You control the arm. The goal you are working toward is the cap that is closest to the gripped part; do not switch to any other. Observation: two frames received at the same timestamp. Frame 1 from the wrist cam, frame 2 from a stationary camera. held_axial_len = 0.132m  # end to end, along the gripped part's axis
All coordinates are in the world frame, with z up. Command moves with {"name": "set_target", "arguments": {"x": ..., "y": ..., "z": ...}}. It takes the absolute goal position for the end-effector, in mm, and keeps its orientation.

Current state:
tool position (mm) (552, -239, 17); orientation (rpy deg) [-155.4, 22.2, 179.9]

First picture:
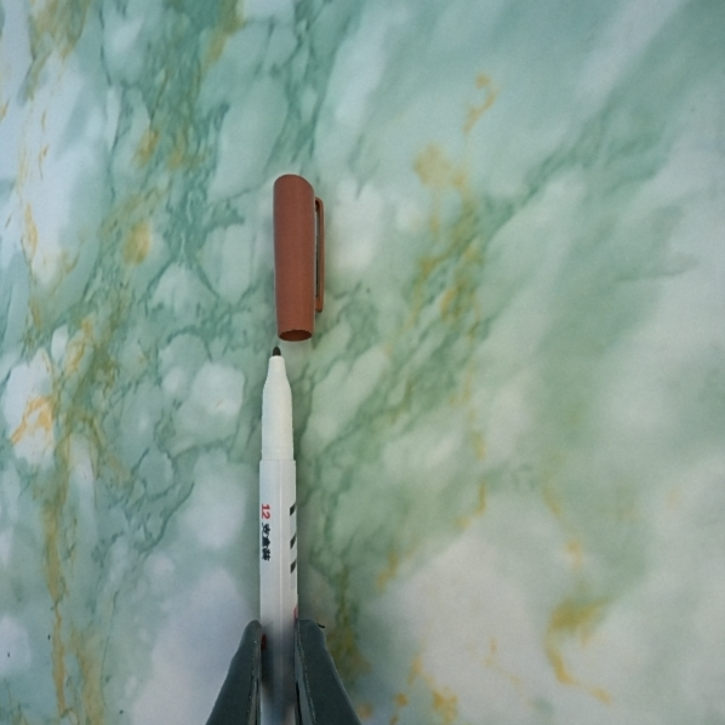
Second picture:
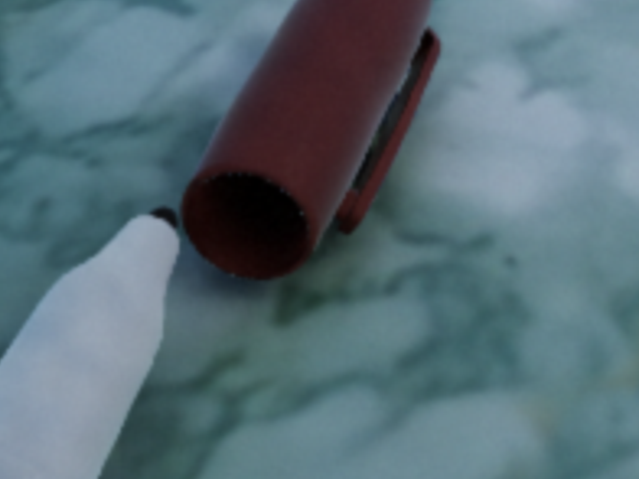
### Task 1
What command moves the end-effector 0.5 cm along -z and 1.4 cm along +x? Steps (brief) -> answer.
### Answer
Now at (552, -239, 17)
Move by (14, 0, -5)
x: 552 + 14 = 566
y: -239 + 0 = -239
z: 17 - 5 = 12
Answer: {"name": "set_target", "arguments": {"x": 566, "y": -239, "z": 12}}
